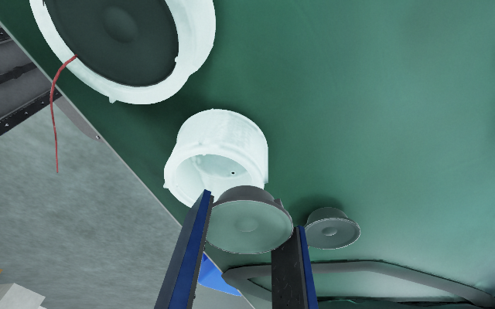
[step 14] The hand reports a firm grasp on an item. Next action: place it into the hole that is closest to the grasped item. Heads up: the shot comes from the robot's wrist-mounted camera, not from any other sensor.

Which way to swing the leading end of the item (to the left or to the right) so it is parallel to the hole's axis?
right
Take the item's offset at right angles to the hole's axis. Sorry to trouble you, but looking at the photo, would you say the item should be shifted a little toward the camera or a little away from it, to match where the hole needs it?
toward
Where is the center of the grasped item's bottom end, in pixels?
(246, 202)
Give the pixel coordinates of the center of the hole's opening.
(213, 185)
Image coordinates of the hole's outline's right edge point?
(253, 191)
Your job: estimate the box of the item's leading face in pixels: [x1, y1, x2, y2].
[219, 183, 273, 218]
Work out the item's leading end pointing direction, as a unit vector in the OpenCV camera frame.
[0.02, -0.63, 0.78]
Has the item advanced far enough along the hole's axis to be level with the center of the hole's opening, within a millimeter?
no
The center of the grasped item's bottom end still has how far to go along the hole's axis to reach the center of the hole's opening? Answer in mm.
8 mm
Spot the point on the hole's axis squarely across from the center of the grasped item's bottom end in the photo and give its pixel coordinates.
(211, 194)
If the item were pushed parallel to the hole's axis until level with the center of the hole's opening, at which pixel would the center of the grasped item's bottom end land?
(247, 192)
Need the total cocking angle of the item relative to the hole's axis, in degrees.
3
